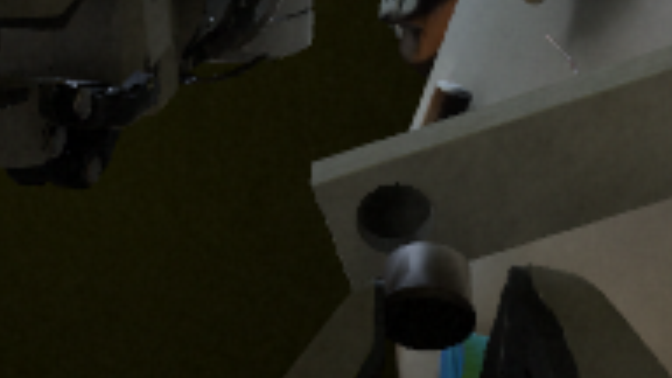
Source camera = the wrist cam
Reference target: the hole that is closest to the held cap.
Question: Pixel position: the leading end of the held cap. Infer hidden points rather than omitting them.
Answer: (427, 270)

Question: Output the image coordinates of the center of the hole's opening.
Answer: (395, 219)

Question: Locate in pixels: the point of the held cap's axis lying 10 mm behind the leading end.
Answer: (425, 319)

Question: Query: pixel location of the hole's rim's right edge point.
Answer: (434, 212)

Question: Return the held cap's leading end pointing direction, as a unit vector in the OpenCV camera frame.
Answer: [0.07, -0.70, 0.71]

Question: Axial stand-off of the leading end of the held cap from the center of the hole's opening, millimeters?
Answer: 28 mm

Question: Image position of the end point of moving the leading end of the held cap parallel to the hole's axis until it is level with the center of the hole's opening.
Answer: (412, 198)

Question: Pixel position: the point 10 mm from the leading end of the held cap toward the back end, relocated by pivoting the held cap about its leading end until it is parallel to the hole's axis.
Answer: (433, 302)

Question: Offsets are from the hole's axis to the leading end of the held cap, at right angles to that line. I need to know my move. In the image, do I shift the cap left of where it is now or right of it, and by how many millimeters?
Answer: Left of it, 4 mm

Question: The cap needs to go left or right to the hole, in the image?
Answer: Left

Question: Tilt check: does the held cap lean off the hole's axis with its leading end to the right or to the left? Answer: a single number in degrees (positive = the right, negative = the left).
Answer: 10.3

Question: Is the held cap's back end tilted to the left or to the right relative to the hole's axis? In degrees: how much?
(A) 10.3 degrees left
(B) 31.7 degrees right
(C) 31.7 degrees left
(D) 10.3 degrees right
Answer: A

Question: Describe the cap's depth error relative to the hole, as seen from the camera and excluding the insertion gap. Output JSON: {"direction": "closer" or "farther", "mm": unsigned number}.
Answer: {"direction": "closer", "mm": 4}

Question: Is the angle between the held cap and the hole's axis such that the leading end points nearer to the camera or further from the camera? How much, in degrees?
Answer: nearer, 21.1 degrees

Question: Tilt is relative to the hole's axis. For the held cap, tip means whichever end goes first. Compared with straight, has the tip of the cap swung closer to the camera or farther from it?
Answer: closer
